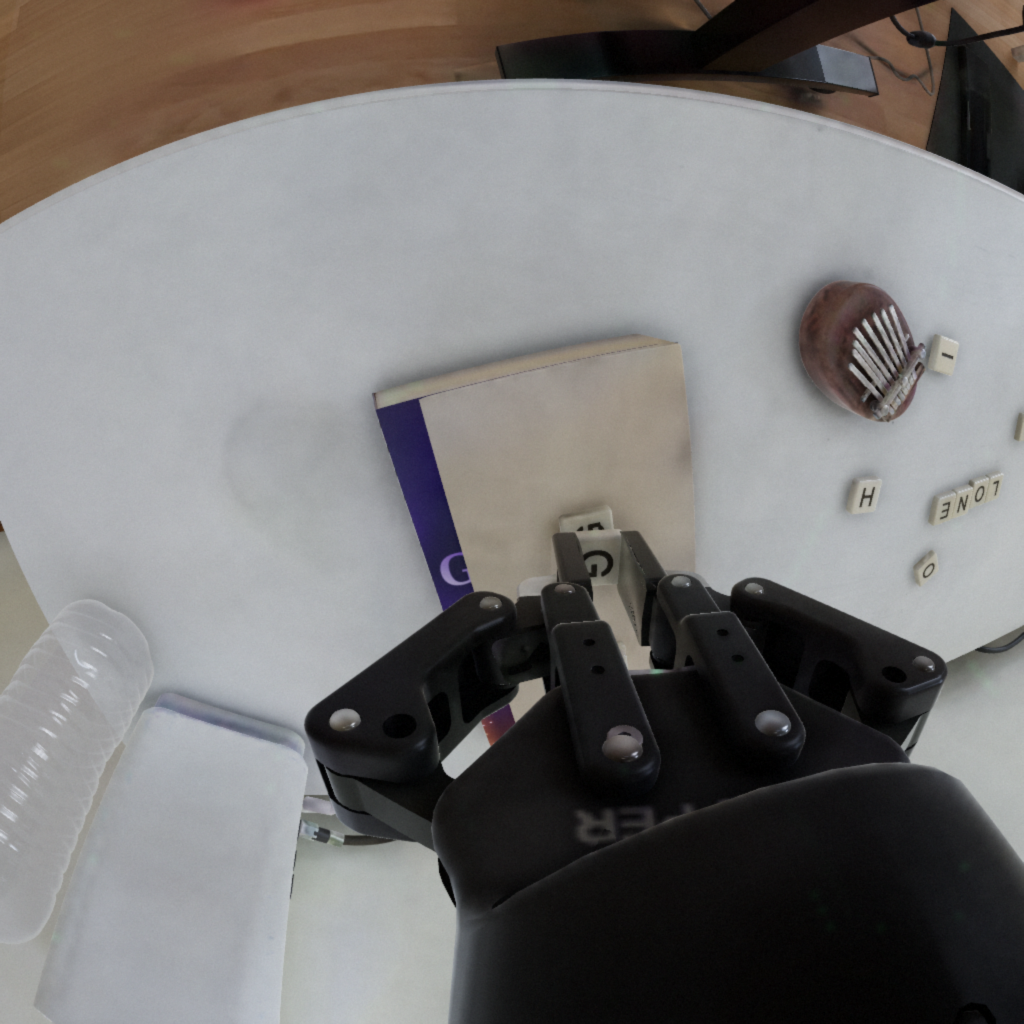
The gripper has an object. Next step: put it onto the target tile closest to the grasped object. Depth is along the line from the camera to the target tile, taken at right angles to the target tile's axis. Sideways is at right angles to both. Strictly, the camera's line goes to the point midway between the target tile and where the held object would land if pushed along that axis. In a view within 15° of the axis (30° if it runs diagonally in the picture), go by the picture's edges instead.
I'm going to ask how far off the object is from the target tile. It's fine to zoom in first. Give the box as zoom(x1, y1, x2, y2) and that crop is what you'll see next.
zoom(510, 460, 630, 580)
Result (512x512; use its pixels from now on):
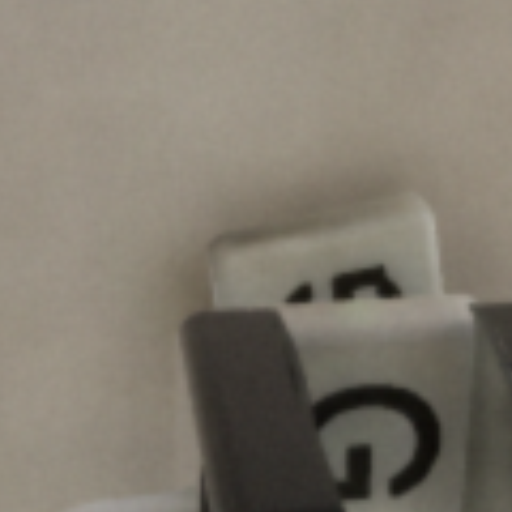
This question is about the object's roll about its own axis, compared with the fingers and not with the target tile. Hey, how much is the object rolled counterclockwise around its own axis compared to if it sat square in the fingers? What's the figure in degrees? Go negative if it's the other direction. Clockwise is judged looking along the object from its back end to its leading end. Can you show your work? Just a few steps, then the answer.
Across its leading end, its midline runs from (233, 412) to (473, 397)
Square in the fingers, that would run from (233, 410) to (473, 399)
So it's rolled about 1° counterclockwise
Final answer: 1
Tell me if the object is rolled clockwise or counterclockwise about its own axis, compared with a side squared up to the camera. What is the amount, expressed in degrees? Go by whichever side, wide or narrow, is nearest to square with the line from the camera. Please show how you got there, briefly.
Across its leading end, its midline runs from (233, 412) to (473, 397)
Square to the camera, that would run from (237, 440) to (470, 369)
So it's rolled about 16° clockwise
Final answer: 16 degrees clockwise
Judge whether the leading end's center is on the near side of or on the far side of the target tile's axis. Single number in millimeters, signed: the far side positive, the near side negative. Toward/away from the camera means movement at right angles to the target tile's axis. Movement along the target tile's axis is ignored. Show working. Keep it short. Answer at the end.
Leading end at (354, 405), target tile at (338, 331)
Gap along the axis ≈ 14.7 mm
Pushed straight on, it lands at (312, 316)
Its miss has a component of 25.6 px to the near side
Scale that way ≈ 9.98 px/mm
Offset = 25.6 / 9.98 = 2.6 mm
Final answer: -2.6
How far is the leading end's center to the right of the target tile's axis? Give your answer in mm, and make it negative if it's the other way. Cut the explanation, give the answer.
-1.5
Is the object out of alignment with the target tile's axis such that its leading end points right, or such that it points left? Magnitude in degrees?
5 degrees right
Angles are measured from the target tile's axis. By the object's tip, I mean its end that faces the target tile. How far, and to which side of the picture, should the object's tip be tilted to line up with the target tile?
5° to the left
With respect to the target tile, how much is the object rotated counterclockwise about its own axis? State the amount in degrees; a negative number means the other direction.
-8
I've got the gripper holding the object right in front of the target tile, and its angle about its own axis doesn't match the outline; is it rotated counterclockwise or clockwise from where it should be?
It's rotated 8° clockwise from where it should be.
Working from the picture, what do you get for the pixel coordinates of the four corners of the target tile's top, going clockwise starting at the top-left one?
(211, 258), (436, 206), (457, 400), (244, 451)
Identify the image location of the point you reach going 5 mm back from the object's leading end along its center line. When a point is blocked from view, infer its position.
(364, 438)
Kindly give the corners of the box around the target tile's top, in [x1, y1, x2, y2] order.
[211, 206, 457, 451]
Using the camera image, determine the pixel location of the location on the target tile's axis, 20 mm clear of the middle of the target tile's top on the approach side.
(399, 455)
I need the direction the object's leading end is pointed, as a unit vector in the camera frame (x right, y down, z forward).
[-0.02, -0.45, 0.89]
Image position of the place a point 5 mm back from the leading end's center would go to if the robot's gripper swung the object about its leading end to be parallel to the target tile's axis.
(370, 438)
